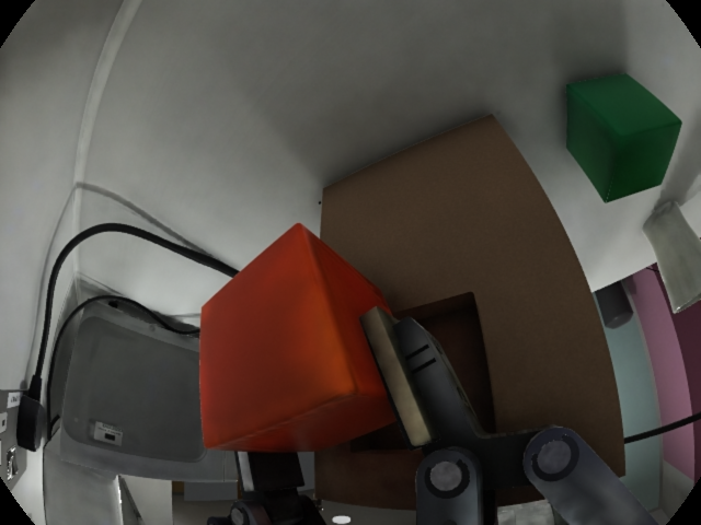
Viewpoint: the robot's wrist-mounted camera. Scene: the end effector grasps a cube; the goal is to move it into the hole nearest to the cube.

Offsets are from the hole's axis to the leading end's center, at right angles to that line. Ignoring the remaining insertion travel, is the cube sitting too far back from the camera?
Yes.
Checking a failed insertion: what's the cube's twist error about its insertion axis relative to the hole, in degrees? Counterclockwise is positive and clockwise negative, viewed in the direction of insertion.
20°
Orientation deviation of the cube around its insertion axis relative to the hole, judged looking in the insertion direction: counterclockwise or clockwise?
counterclockwise
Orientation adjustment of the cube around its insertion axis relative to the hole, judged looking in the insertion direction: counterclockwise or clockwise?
clockwise
